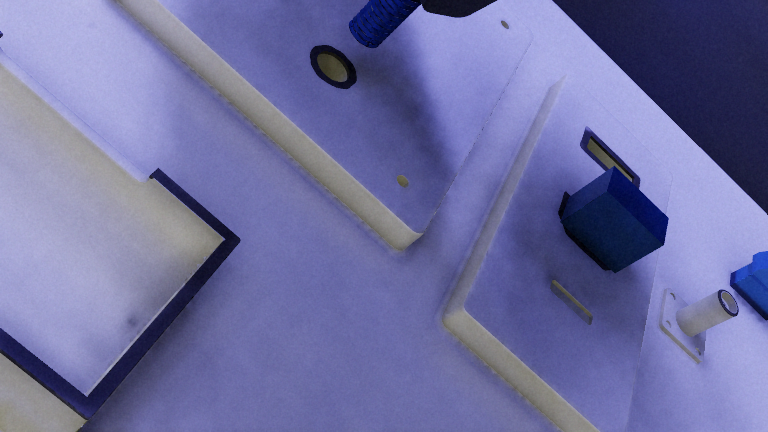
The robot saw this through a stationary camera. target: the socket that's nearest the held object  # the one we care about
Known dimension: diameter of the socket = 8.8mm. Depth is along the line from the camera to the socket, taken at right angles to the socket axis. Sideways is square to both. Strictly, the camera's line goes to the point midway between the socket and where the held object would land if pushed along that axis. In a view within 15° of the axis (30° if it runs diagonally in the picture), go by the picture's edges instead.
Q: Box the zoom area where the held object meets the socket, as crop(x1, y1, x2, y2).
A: crop(240, 0, 400, 160)
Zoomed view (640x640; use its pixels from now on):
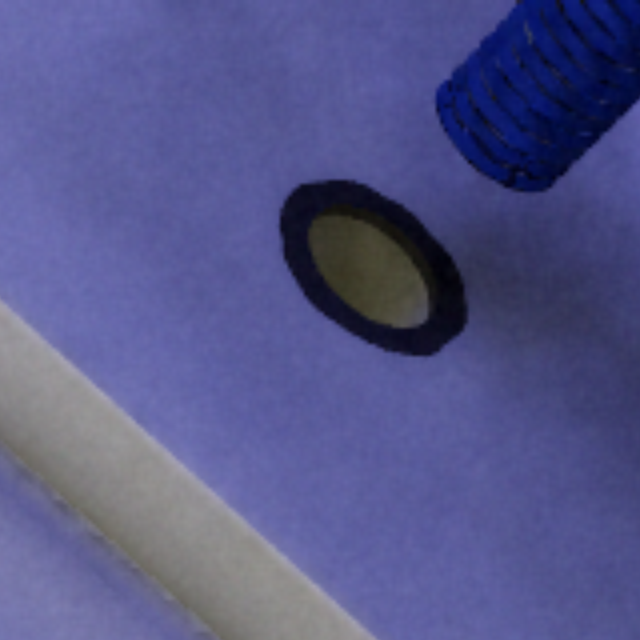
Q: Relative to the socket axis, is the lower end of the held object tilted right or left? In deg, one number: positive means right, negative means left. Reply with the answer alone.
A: -3
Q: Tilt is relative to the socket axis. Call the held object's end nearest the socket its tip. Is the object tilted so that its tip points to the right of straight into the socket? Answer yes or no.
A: no
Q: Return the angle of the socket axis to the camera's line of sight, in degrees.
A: 54°
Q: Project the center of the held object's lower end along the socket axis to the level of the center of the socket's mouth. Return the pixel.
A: (368, 283)
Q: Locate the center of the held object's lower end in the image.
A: (495, 135)
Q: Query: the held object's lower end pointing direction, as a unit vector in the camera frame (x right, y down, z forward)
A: [-0.62, 0.47, 0.63]
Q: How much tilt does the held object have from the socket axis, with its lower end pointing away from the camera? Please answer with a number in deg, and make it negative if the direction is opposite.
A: -2
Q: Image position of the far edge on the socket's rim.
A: (403, 232)
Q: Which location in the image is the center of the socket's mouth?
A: (373, 266)
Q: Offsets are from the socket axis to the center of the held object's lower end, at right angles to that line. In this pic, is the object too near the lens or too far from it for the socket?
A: Too near
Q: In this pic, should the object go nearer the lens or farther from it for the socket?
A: Farther
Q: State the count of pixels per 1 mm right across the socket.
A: 17.4
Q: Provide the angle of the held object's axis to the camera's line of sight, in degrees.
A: 59°
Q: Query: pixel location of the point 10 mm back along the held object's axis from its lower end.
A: (609, 20)
